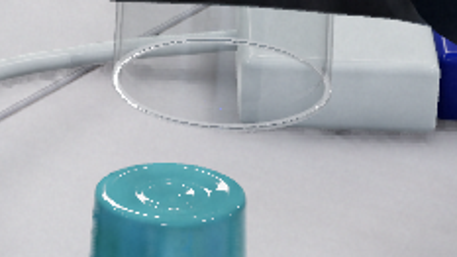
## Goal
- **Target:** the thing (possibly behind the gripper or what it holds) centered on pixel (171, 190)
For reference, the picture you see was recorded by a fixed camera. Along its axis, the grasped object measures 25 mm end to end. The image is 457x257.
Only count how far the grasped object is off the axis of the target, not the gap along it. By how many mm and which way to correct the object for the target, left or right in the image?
4.3 mm left
